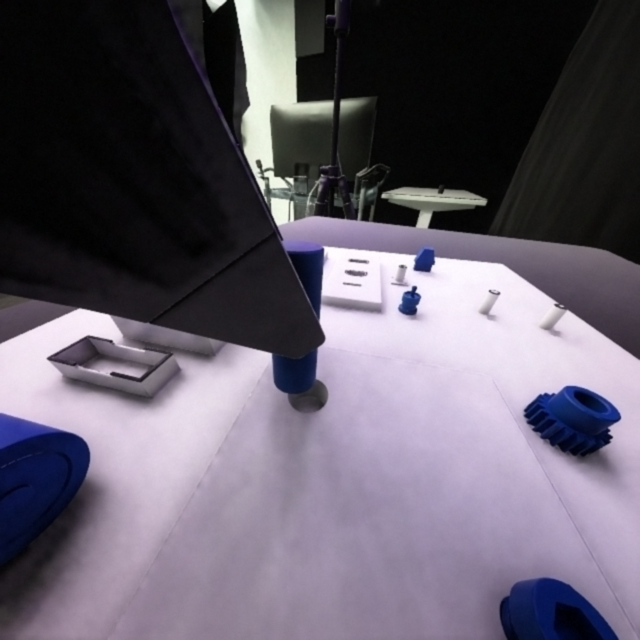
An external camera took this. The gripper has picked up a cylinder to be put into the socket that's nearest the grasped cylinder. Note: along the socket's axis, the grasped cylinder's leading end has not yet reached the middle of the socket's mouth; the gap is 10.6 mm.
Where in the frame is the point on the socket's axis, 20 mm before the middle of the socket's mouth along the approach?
[308, 360]

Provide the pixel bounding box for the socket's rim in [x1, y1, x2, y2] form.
[288, 377, 328, 412]

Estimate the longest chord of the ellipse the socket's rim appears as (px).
40 px

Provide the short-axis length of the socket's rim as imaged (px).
35 px

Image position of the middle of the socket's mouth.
[308, 393]

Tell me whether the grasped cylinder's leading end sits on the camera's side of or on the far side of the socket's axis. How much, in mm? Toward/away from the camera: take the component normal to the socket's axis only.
Camera's side, 0.1 mm

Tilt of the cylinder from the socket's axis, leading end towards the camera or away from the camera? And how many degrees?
Towards, 5.4°

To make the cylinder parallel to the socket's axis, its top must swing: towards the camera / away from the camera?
Towards

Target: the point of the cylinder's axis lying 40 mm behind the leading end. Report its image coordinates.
[294, 278]

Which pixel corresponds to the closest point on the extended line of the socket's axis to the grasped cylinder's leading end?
[308, 377]

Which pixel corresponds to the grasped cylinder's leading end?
[294, 378]

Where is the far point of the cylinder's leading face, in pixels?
[295, 364]

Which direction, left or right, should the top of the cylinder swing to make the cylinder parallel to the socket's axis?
Left

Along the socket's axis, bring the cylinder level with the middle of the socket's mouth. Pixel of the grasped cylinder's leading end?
[295, 394]
